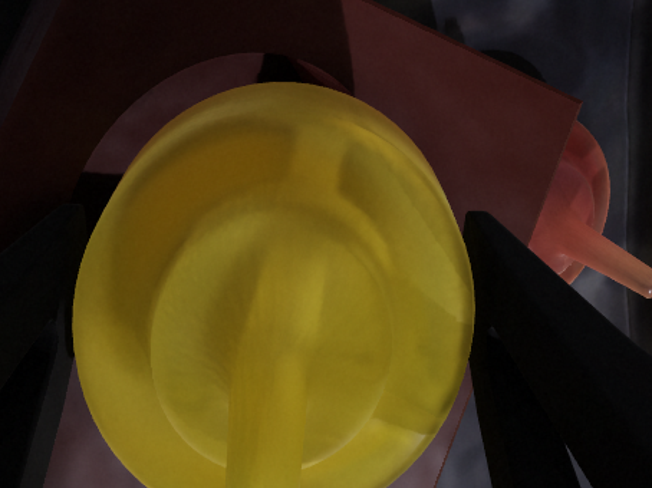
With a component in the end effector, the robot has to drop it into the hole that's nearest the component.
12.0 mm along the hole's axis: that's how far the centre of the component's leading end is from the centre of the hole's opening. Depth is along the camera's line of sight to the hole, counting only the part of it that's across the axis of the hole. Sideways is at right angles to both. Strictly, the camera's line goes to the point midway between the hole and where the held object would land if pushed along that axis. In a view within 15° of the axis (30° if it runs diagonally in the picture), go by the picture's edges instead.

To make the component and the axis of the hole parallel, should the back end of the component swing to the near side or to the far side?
far side
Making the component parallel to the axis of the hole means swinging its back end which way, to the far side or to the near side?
far side
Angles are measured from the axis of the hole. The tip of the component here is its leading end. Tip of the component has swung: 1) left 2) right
2
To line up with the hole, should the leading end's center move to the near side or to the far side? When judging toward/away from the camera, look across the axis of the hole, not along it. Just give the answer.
near side
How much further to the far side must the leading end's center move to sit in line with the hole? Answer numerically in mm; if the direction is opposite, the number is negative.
-1.8
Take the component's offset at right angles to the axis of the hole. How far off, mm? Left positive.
-1.6 mm
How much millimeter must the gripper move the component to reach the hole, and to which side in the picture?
1.6 mm to the left
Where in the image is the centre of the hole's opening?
(237, 227)
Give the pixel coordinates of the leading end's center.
(276, 263)
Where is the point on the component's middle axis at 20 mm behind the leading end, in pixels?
(272, 342)
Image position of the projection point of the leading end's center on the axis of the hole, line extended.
(261, 262)
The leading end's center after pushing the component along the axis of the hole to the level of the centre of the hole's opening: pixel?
(251, 228)
